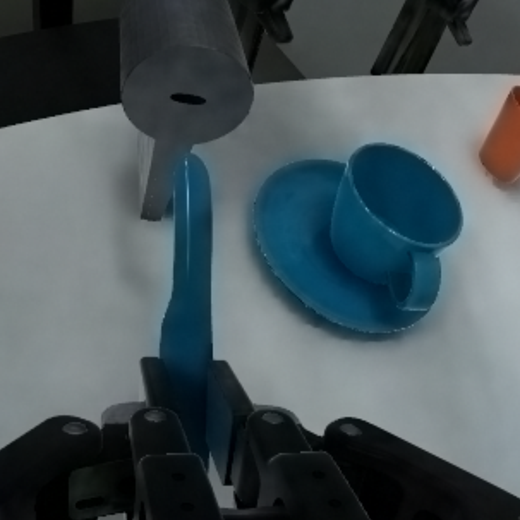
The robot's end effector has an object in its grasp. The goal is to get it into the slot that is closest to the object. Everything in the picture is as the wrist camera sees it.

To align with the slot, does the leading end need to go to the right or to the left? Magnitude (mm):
1.4 mm right

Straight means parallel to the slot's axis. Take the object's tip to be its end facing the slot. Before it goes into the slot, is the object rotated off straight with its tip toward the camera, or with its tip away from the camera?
It's rotated with its tip toward the camera.

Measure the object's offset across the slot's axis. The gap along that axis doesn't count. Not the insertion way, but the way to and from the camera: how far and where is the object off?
5.1 mm too close to the camera

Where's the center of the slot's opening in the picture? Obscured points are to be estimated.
(188, 99)

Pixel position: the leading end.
(191, 154)

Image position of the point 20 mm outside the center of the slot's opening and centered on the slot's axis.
(193, 136)

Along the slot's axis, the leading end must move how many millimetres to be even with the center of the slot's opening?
33.7 mm

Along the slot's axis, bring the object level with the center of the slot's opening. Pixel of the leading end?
(182, 88)

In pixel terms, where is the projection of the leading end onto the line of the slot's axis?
(196, 165)

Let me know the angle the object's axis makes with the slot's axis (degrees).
23
